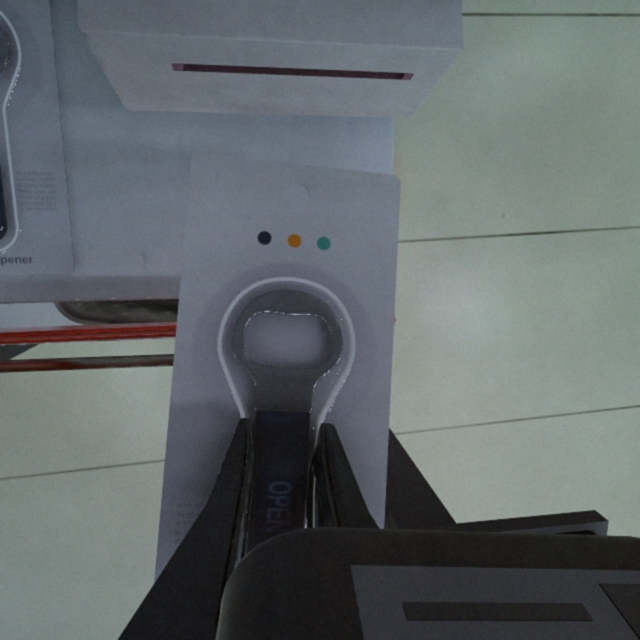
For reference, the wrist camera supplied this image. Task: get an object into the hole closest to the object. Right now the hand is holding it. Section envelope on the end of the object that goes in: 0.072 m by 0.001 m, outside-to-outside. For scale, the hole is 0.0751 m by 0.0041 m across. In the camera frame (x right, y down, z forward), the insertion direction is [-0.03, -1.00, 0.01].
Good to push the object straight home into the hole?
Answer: No. Tilt the object's tail end 6 deg right and 4 deg to the far side, pivoting on its leading end. Move the object 2.5 mm to the near side. Then push it straight in.
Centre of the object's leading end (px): [299, 164]
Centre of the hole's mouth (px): [296, 72]
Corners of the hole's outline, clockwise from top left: [181, 63], [405, 73], [401, 79], [183, 70]
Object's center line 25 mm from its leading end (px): [294, 235]
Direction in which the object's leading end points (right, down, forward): [0.06, -0.99, 0.09]
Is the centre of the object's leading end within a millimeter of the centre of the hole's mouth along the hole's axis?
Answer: No
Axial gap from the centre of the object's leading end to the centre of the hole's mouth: 30.6 mm
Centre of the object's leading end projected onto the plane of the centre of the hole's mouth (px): [296, 75]
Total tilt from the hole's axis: 7 deg
